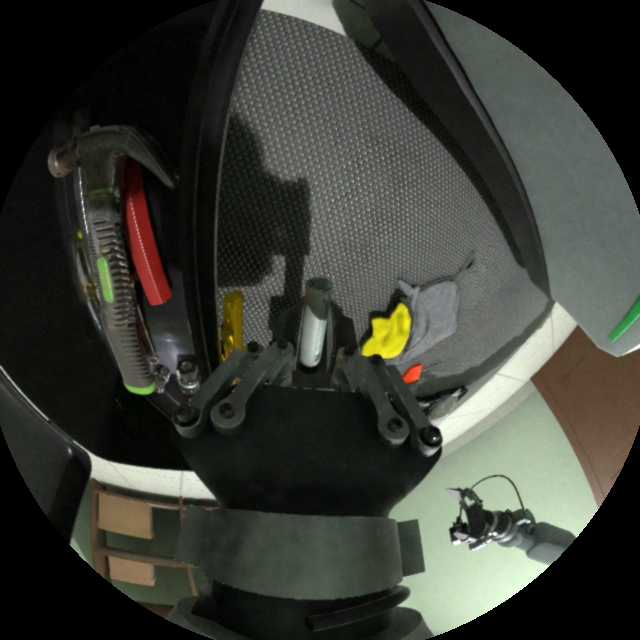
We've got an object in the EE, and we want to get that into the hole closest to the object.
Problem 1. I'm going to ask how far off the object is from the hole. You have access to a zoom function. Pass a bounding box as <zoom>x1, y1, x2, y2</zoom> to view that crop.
<zoom>260, 280, 360, 380</zoom>
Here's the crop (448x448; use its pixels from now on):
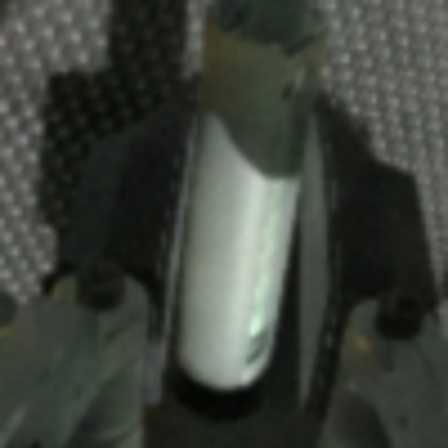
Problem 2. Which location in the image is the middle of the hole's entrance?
(219, 380)
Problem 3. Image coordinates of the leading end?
(222, 354)
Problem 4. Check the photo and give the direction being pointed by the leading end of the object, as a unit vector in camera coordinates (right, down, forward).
[-0.12, 0.78, 0.62]
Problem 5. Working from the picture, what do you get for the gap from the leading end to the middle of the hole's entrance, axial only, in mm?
1.6
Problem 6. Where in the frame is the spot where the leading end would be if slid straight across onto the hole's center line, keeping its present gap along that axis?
(220, 374)
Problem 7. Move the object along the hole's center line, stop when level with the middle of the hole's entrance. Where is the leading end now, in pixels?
(221, 360)
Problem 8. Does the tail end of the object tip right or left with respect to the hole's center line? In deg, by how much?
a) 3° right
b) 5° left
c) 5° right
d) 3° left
b
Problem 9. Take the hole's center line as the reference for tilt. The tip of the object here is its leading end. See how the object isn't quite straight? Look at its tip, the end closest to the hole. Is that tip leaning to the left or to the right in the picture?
Right
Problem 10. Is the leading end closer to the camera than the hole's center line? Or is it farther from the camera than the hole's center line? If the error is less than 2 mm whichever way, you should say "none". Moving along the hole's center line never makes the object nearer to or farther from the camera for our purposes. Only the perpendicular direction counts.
Farther
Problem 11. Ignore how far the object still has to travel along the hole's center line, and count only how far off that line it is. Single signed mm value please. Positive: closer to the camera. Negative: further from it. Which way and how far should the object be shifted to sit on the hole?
4.9
